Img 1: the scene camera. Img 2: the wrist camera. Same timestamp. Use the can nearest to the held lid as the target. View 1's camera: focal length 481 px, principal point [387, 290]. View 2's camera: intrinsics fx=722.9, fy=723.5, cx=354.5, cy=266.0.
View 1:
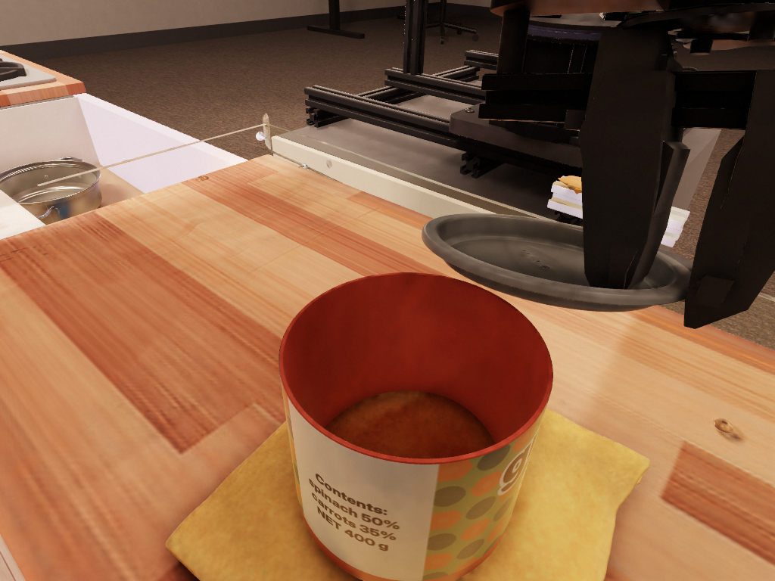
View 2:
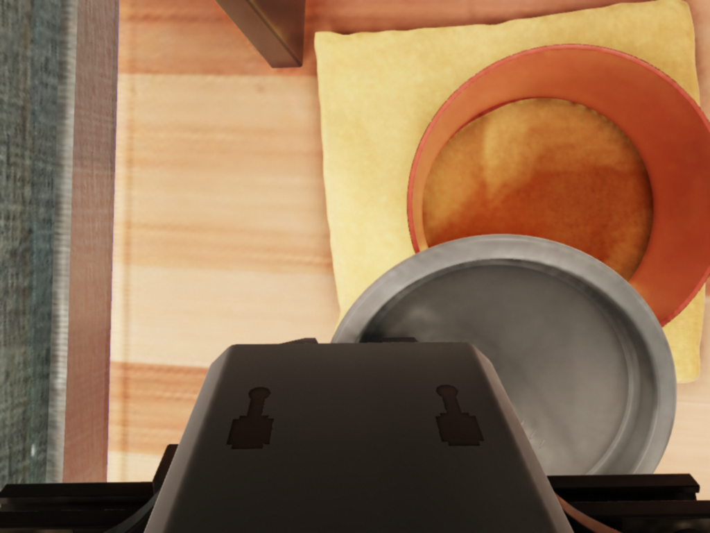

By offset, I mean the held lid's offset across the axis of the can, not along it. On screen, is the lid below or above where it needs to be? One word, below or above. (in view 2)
below
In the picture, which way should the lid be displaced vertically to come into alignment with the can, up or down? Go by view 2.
Up
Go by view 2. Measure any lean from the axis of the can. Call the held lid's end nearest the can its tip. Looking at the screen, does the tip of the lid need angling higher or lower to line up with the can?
Lower
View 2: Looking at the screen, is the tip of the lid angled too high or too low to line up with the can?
Too high
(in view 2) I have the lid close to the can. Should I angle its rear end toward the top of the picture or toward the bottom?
Top
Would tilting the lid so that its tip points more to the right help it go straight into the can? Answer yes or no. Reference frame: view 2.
yes
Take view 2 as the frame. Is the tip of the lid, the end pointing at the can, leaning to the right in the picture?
No
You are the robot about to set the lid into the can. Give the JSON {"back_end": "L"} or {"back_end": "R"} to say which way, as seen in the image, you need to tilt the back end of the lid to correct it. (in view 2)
{"back_end": "L"}
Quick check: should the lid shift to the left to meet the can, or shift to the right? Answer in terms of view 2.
It should shift to the right.
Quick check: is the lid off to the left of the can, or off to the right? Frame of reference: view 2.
It's off to the left.
